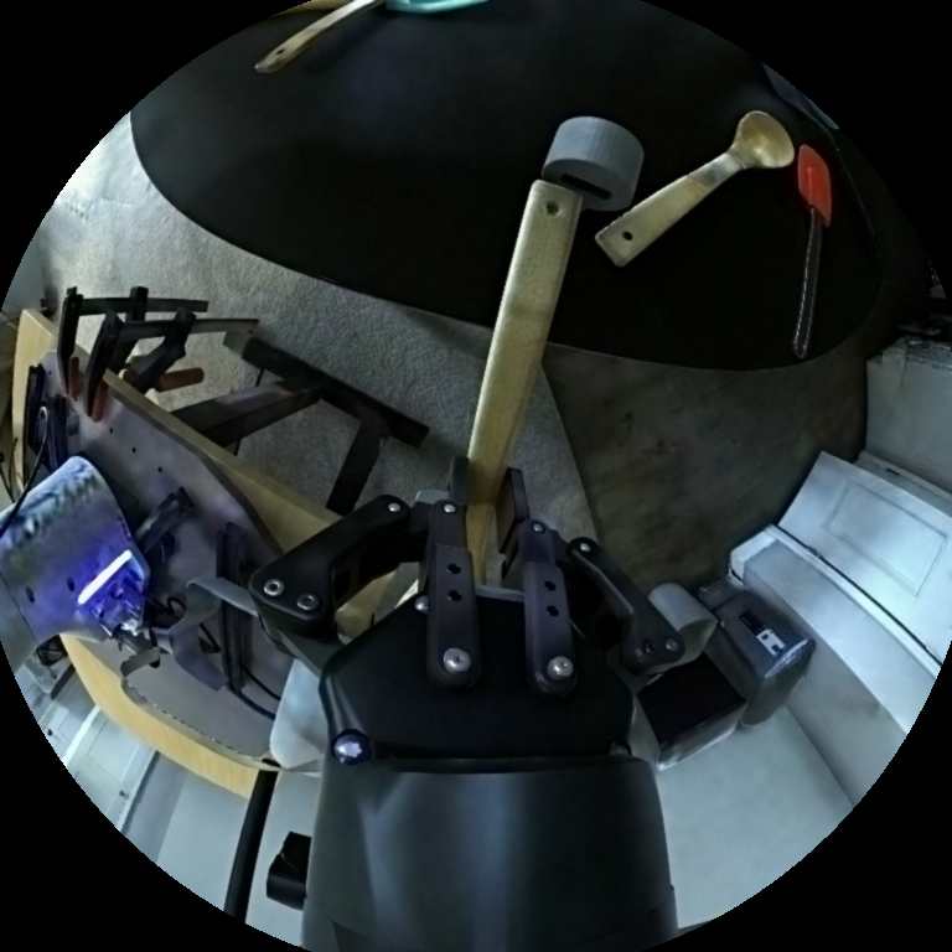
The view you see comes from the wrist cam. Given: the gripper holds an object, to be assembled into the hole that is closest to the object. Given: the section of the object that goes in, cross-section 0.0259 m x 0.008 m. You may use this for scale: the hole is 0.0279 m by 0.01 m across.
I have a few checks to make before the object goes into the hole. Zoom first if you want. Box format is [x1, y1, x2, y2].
[420, 110, 650, 340]
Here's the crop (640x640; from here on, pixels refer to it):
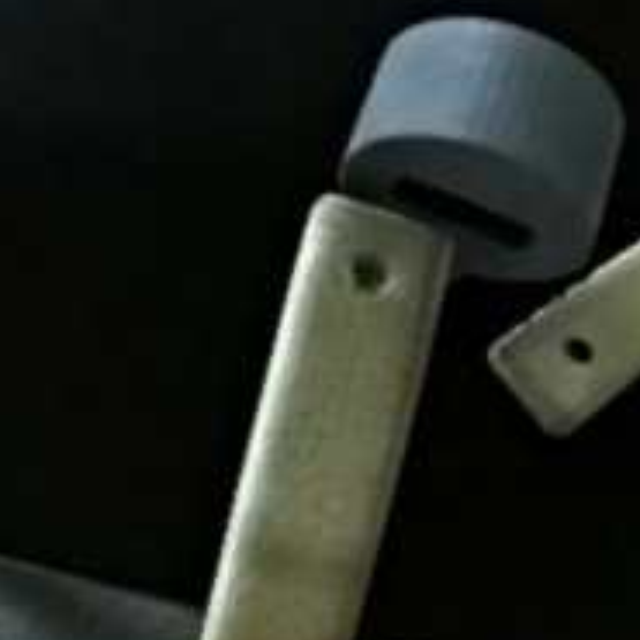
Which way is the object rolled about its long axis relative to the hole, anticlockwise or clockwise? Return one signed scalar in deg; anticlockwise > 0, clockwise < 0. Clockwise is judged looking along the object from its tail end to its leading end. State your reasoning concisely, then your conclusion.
Across its leading end, its midline runs from [318, 196] to [449, 240]
Matched to the hole, that would run from [318, 196] to [449, 240]
So it's rolled about 0°
=> 0
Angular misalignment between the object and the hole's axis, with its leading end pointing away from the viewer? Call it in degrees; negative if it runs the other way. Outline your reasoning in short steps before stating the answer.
If it were straight, the object would be seen about 59° from end-on
It's seen about 54° from end-on
Its tail end leans 59 - 54 = 5° toward the viewer, so its leading end points away from the viewer
=> 5
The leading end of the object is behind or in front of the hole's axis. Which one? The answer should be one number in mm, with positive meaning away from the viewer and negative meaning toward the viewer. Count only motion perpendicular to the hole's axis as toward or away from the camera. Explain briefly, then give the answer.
Leading end at [384, 217], hole at [464, 213]
Gap along the axis ≈ 6.7 mm
Pushed straight in, it lands at [394, 191]
Its miss has a component of 1.2 px away from the viewer
Scale that way ≈ 2.64 px/mm
Offset = 1.2 / 2.64 = 0.5 mm
=> 0.5
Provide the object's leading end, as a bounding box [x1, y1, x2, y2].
[317, 190, 451, 244]
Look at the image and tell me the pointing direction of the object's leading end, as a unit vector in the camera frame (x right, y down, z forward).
[0.25, -0.94, -0.24]
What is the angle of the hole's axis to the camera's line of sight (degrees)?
57
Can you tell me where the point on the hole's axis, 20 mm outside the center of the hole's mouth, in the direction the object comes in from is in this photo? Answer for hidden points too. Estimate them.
[437, 295]
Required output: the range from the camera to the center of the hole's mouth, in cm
19.9 cm
